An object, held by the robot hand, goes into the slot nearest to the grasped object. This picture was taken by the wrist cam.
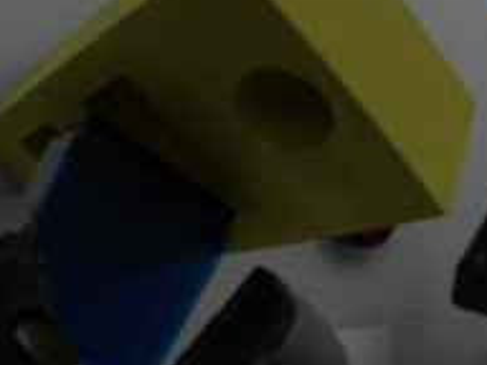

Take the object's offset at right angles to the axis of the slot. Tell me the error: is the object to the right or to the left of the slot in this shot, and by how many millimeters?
To the left, 2 millimeters
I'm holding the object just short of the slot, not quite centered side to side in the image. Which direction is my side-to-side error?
Leftward.
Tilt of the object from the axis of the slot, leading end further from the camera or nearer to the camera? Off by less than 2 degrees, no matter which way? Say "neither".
nearer
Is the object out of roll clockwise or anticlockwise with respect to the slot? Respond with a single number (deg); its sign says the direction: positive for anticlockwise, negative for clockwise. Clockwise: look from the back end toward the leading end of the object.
2
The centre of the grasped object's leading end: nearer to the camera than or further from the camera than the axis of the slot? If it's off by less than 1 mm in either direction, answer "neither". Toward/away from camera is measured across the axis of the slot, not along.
nearer
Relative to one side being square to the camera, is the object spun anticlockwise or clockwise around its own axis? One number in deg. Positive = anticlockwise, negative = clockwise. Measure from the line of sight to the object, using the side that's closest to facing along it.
-21
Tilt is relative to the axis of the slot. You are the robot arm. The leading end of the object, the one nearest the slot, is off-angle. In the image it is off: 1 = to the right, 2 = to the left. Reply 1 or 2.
2
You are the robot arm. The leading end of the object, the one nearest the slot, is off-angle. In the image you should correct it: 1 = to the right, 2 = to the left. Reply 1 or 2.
1
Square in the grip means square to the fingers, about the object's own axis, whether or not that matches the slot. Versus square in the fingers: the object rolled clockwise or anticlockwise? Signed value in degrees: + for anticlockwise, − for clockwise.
-8
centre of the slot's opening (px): x=168, y=155
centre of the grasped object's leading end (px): x=154, y=164
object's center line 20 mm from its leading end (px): x=119, y=232
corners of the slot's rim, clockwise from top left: x=78, y=102, x=123, y=73, x=261, y=210, x=205, y=223
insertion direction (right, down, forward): [0.49, -0.74, 0.47]
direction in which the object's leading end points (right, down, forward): [0.45, -0.85, 0.28]
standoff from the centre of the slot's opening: 7 mm
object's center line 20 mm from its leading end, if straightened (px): x=115, y=223
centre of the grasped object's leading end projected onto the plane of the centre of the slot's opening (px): x=165, y=146
